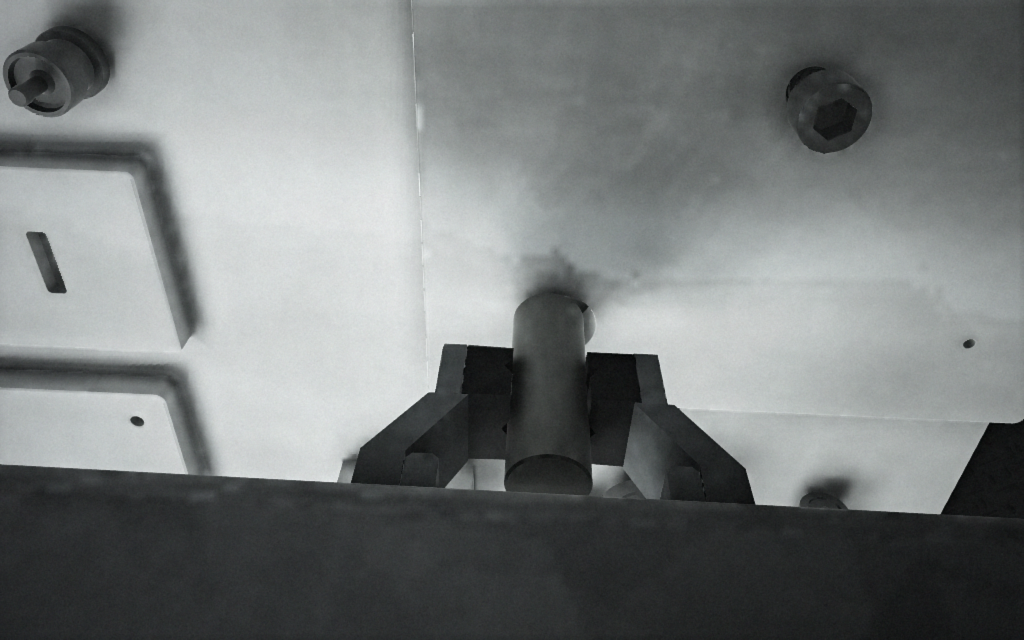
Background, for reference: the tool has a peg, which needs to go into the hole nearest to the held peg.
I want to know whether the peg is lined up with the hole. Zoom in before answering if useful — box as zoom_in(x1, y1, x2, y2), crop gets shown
zoom_in(310, 160, 680, 530)
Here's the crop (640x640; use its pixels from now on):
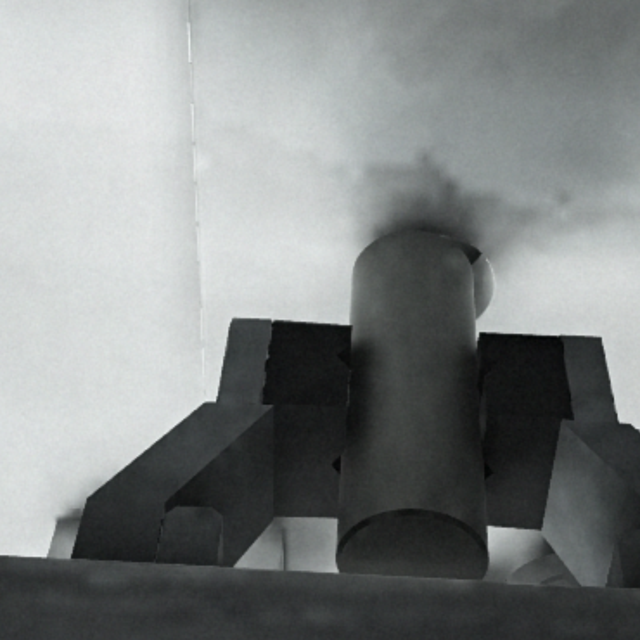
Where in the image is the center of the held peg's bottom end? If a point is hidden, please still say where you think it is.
(412,276)
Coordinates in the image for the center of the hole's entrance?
(432,286)
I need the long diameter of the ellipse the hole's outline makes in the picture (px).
123 px
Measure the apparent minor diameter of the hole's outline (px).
99 px
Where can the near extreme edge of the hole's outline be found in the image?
(431,235)
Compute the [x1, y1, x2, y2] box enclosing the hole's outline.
[371, 235, 494, 334]
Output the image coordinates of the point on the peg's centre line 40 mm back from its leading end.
(412,501)
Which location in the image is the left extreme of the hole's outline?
(370,287)
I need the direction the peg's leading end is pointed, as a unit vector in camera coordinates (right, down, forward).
[0.04, -0.62, 0.78]
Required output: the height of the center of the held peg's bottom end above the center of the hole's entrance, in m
0.0023 m
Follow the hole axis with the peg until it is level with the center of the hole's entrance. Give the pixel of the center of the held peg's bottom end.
(412,266)
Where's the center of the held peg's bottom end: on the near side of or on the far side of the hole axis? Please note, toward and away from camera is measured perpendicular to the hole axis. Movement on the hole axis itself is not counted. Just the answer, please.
near side
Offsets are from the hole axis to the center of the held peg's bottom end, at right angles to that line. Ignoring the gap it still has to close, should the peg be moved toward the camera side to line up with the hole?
No
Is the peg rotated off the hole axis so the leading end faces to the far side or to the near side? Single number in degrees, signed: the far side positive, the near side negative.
-2
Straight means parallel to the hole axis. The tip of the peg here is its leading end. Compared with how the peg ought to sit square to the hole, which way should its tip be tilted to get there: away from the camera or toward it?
Away from the camera
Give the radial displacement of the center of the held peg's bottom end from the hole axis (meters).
0.0043 m
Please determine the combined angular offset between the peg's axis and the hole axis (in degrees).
3°
